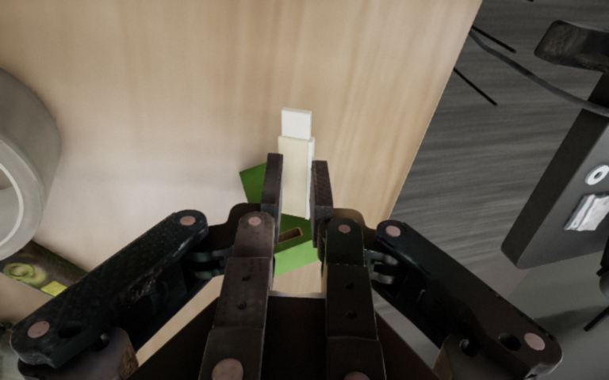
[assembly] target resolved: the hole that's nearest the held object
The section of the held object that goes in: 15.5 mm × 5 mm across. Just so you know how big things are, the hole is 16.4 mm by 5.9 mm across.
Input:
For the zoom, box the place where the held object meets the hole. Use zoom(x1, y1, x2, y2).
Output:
zoom(230, 120, 390, 280)
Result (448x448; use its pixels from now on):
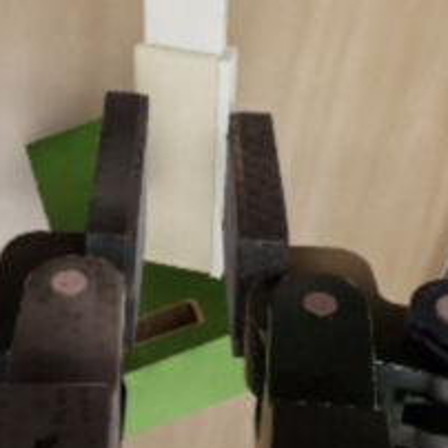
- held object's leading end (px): [181, 261]
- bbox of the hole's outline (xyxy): [111, 302, 197, 347]
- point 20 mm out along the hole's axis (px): [128, 255]
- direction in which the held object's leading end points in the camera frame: [-0.02, 0.78, 0.62]
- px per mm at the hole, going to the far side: 4.0
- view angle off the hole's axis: 41°
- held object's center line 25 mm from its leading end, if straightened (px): [149, 157]
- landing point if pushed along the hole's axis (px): [202, 326]
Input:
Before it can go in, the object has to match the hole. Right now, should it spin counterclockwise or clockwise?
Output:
counterclockwise
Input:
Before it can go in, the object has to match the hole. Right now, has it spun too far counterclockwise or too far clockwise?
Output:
clockwise
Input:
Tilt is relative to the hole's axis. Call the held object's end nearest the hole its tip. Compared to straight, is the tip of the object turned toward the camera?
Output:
Yes
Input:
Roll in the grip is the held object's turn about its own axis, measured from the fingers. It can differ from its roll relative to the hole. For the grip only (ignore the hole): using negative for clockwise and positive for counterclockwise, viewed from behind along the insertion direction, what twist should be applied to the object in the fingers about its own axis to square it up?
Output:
15°
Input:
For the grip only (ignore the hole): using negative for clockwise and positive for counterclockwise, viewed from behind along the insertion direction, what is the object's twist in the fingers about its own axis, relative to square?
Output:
-15°
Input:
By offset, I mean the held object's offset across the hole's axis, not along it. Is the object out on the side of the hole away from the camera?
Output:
No
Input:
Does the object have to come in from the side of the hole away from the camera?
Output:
No
